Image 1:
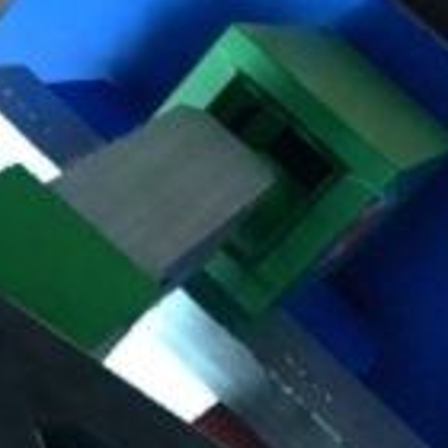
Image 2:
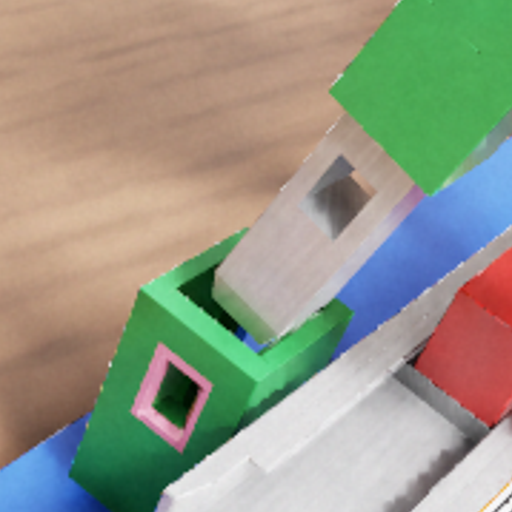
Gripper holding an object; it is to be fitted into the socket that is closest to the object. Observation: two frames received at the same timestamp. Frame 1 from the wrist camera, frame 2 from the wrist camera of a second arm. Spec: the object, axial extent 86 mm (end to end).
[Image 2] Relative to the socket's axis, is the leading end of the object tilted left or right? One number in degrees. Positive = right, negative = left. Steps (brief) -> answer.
Leading end at [255, 307]
50 mm back along its center line: [426, 109]
If it were straight, that would be at [366, 70]
The difference has a component of 71.2 px right
At about 7.39 px/mm, that's 71.2 / 7.39 = 9.6 mm
Its rear end leans asin(9.6 / 50) = 11° that way, so its leading end points left
Answer: -11
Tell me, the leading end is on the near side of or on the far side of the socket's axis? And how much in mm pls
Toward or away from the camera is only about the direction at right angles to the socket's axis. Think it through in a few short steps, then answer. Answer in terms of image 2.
Image 2: leading end at [255, 307], socket at [252, 299]
Image 1: leading end at [211, 172], socket at [244, 173]
Let g be the gap along the axis, d the offset away from image 2's camera, and s the offset to the right in image 2
s ≈ 1.0 mm
In image 2 it looks -1.0 mm out along the axis: 0.73 g + 0.68 d = -1.0
In image 1 it looks 3.6 mm out along the axis: 0.27 g - 0.78 d + 0.57 s = 3.6
Solving: g = 1.7 mm, d = -3.3 mm
Answer: 3.3 mm to the near side
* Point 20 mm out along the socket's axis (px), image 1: [194, 188]
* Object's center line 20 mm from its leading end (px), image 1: [144, 219]
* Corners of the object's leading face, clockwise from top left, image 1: [203, 104], [279, 168], [219, 238], [147, 175]
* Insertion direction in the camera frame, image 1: [0.49, -0.17, 0.86]
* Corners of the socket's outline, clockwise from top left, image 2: [179, 289], [246, 249], [321, 309], [259, 353]
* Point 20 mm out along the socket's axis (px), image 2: [292, 213]
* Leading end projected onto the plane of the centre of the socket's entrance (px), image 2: [252, 315]
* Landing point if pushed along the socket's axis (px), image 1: [215, 171]
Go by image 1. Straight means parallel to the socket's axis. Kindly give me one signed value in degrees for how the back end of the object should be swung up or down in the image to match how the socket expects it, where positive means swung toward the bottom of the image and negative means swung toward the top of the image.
-8°
